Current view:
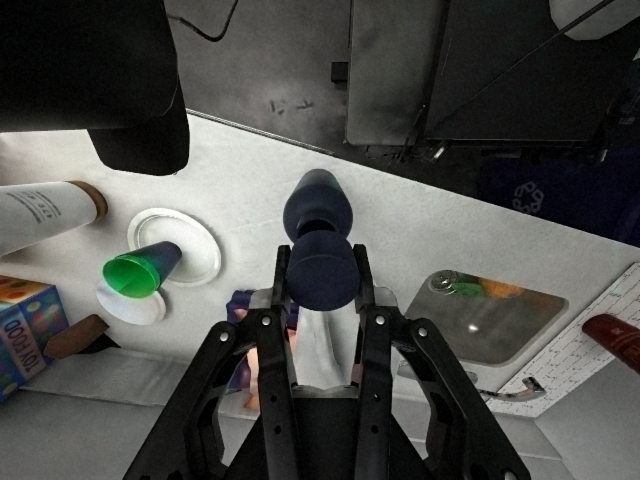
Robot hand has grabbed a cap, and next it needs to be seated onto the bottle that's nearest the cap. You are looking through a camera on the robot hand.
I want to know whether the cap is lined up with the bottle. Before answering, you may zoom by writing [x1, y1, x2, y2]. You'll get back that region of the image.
[260, 190, 380, 310]
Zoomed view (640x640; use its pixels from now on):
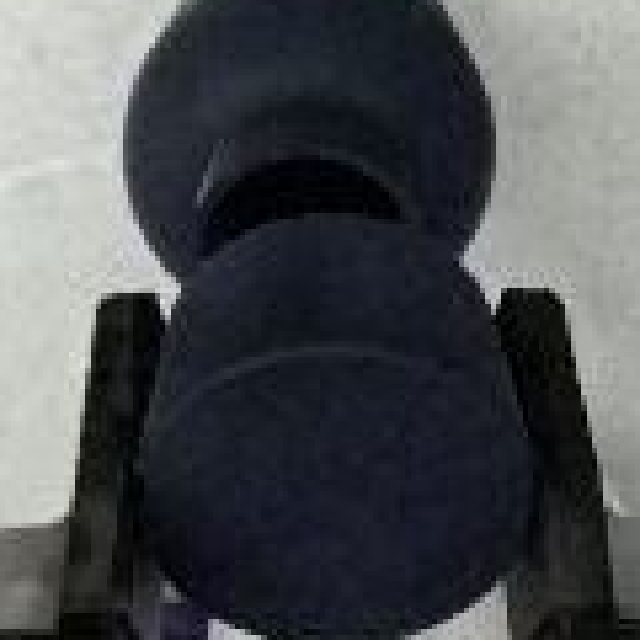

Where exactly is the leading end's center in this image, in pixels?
(331, 357)

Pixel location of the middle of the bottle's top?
(306, 258)

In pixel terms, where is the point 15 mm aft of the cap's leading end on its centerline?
(332, 433)

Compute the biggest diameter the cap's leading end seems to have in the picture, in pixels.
334 px

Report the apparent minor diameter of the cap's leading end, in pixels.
274 px

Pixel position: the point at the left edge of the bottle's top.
(186, 258)

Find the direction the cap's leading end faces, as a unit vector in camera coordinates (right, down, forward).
[0.00, -0.50, 0.87]

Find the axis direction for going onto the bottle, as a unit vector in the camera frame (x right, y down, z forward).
[0.00, -0.42, 0.91]

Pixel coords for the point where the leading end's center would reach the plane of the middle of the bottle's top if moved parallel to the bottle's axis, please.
(329, 261)

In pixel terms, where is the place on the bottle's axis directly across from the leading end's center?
(304, 353)

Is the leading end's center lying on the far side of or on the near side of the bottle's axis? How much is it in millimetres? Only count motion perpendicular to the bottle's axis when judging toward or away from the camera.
far side, 0.6 mm

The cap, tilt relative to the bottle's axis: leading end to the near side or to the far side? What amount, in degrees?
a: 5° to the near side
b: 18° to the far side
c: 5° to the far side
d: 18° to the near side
a

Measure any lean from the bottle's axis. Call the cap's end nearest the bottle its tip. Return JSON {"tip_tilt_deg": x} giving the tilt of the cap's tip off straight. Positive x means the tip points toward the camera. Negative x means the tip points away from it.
{"tip_tilt_deg": 5}

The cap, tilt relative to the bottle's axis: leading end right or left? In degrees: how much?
0°
